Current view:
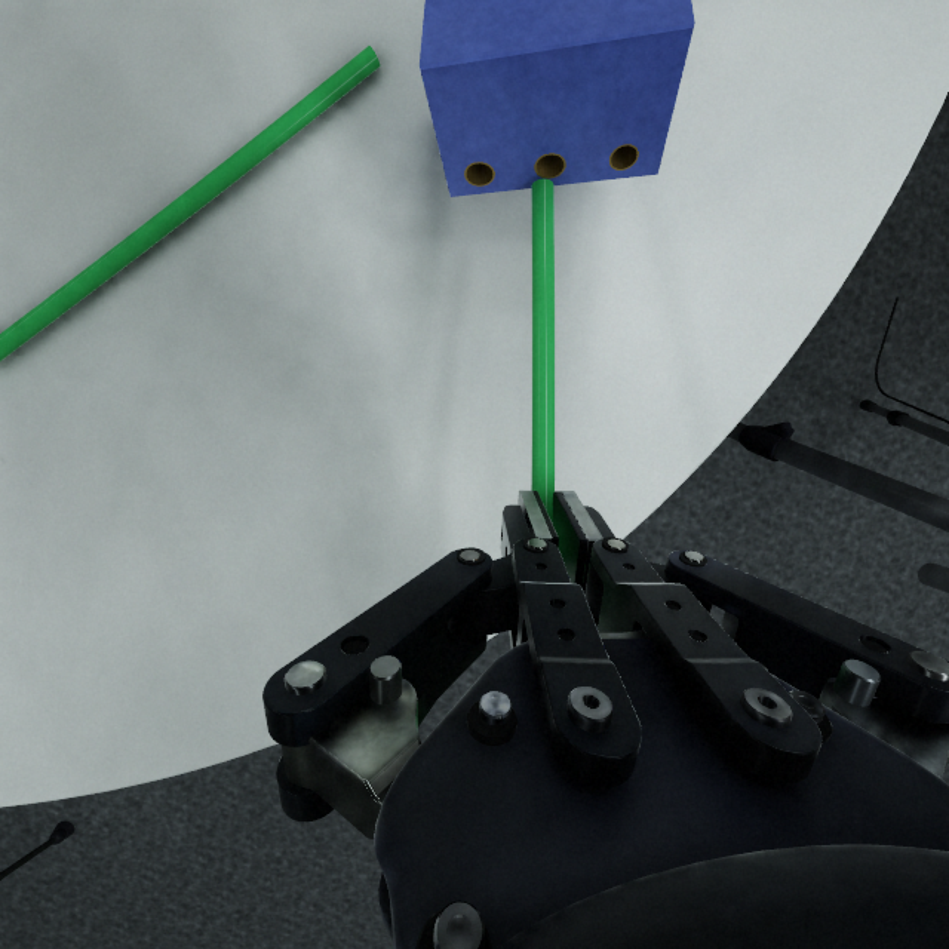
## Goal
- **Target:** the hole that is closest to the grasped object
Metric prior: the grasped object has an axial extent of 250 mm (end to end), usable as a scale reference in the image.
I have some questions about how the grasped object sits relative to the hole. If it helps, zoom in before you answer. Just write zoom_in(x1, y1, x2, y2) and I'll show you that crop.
zoom_in(440, 110, 590, 260)
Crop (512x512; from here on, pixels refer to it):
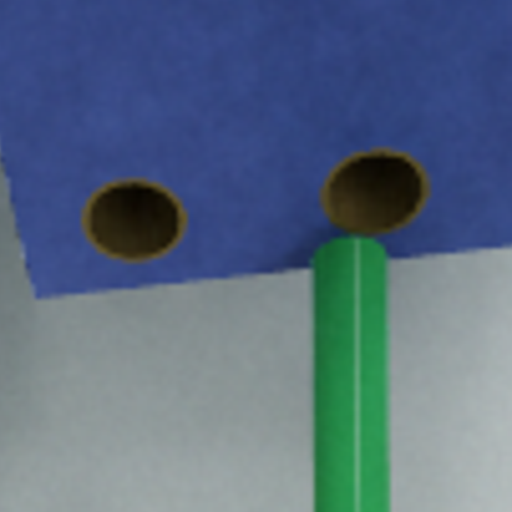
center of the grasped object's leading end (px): [349, 261]
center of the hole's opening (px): [374, 193]
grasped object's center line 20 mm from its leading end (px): [348, 425]
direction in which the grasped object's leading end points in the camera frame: [0.02, -0.99, 0.11]
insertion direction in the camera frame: [0.03, -0.96, 0.29]
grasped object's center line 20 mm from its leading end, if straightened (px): [351, 402]
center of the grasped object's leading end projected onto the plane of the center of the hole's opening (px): [349, 244]

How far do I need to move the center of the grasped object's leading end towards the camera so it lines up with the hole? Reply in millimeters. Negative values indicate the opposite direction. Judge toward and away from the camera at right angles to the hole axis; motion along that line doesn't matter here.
6.0

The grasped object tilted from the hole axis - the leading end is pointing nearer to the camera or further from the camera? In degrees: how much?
nearer, 11°
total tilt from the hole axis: 11°
